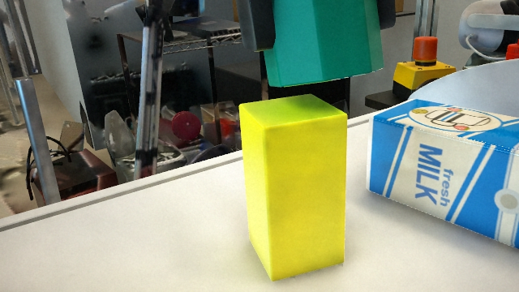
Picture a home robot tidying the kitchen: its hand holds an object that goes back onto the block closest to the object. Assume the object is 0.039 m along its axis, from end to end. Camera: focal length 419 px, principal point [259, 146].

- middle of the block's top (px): [289, 108]
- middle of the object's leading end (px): [325, 77]
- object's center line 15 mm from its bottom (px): [319, 34]
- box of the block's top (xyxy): [237, 92, 349, 127]
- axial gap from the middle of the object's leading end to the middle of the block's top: 8.8 mm
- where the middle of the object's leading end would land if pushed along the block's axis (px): [325, 101]

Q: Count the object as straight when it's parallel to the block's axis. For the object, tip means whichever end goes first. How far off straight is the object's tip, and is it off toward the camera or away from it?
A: 10°, toward the camera

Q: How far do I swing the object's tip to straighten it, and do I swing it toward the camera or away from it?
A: 10°, away from the camera

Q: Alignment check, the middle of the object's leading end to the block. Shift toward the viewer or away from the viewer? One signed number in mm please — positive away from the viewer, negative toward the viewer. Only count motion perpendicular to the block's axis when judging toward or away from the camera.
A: -6.5

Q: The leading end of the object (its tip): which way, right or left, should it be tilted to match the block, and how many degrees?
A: Left, 8°
